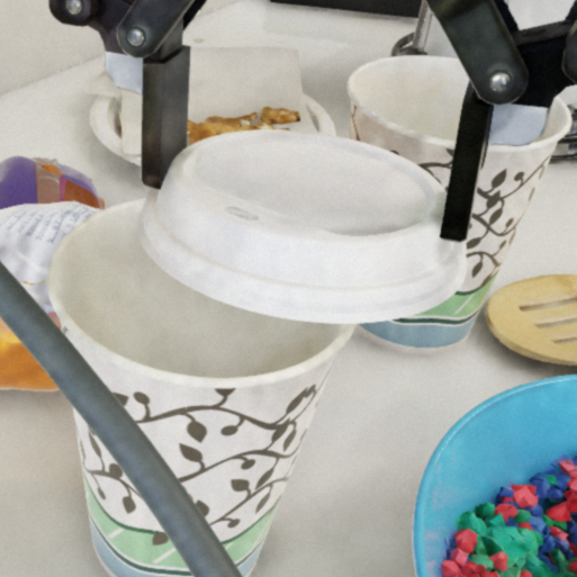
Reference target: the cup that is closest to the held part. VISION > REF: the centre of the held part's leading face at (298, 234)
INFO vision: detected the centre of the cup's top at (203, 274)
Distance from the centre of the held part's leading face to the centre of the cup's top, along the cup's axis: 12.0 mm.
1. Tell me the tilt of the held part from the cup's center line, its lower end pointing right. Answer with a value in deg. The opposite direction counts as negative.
1
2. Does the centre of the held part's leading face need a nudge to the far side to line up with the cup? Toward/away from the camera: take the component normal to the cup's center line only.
No
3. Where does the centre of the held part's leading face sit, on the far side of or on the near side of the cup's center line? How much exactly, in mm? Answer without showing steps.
Far side, 9.5 mm
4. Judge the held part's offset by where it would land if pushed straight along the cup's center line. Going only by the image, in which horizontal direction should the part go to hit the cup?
Leftward
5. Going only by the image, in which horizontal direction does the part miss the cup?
Rightward
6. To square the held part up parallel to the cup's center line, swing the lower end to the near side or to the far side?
Far side
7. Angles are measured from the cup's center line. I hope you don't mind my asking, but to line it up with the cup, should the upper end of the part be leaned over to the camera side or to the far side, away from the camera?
Camera side
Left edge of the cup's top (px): (51, 251)
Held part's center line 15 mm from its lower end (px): (306, 186)
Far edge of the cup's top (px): (220, 195)
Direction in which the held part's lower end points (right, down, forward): [-0.06, 0.90, 0.44]
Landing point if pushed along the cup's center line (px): (293, 268)
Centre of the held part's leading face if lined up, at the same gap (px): (207, 239)
